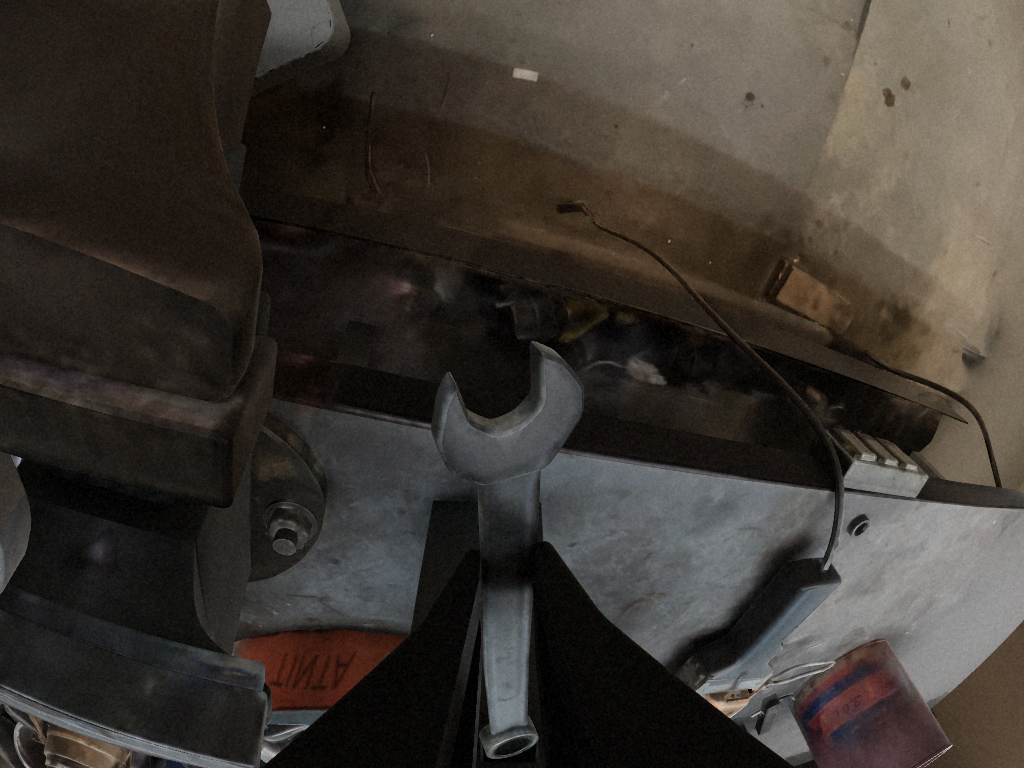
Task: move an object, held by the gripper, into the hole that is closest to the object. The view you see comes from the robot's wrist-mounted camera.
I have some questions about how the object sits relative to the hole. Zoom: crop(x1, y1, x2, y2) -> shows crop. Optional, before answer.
crop(450, 638, 580, 768)
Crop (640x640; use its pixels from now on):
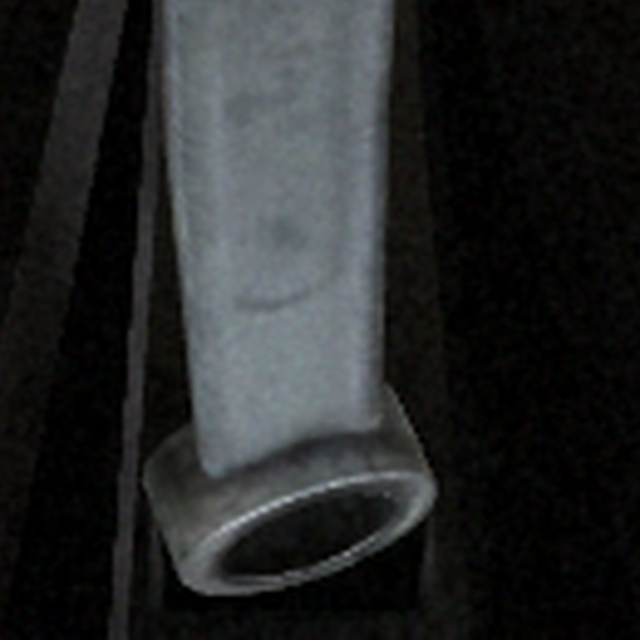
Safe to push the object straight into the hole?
No. Turn the object 21° clockwise, as seen from its back end. Then guide it straight in.
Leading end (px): (288, 532)
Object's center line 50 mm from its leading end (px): (293, 240)
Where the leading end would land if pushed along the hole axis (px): (288, 548)
